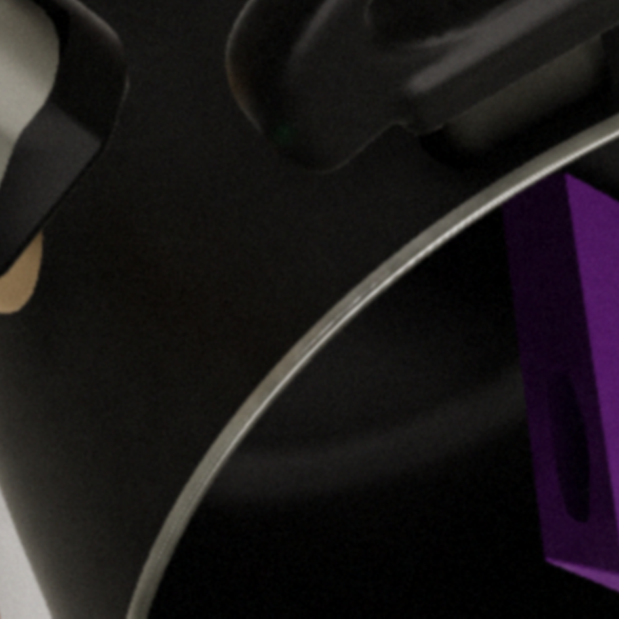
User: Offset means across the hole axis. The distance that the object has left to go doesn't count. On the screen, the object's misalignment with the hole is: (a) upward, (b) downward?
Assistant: (b) downward

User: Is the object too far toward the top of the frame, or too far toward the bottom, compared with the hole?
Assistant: Too far toward the bottom

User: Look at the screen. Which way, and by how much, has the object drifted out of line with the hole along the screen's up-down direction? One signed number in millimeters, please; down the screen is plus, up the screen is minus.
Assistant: +9 mm

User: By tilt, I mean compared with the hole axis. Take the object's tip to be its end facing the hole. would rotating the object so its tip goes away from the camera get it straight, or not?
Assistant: no

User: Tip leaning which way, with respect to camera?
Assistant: Away from the camera.

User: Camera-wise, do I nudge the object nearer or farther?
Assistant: nearer
